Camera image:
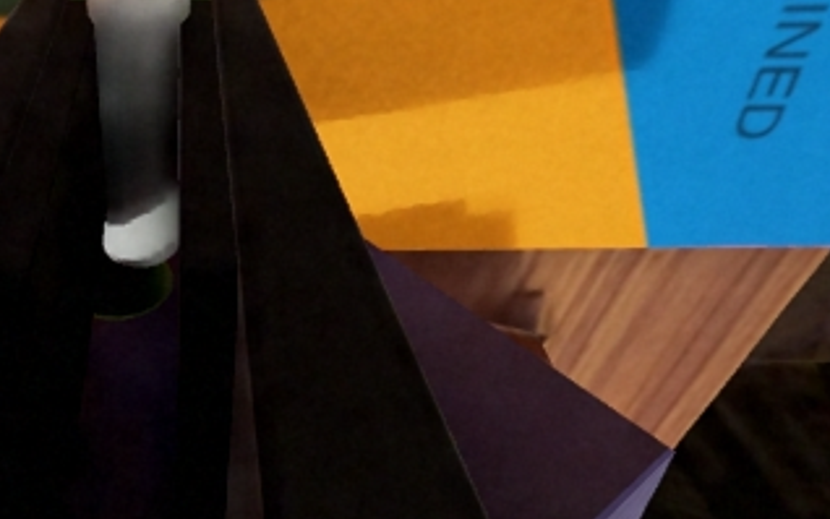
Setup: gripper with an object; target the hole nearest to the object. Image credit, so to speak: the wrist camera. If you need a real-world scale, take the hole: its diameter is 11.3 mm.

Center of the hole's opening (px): (117, 280)
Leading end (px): (141, 251)
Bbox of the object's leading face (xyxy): [104, 227, 178, 276]
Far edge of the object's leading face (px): (140, 227)
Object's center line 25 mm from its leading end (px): (140, 44)
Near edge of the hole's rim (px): (118, 316)
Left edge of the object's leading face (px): (103, 252)
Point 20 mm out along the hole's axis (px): (110, 123)
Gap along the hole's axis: 2.8 mm
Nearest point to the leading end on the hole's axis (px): (116, 260)
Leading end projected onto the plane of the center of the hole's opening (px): (141, 270)
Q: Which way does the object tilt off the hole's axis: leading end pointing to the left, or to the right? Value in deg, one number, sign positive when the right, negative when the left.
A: -0.7
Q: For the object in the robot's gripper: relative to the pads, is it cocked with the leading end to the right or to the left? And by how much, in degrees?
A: Left, 1.0 degrees
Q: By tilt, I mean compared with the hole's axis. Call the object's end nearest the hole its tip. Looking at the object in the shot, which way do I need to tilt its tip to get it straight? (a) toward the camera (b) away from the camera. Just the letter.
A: a
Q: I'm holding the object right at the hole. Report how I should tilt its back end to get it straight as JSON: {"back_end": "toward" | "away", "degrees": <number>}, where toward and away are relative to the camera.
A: {"back_end": "away", "degrees": 1.5}
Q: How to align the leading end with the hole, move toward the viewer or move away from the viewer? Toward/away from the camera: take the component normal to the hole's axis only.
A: Toward
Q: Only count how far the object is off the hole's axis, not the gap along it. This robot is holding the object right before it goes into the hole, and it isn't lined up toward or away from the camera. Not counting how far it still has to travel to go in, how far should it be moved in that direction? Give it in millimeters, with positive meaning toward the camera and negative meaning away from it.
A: +1.4 mm
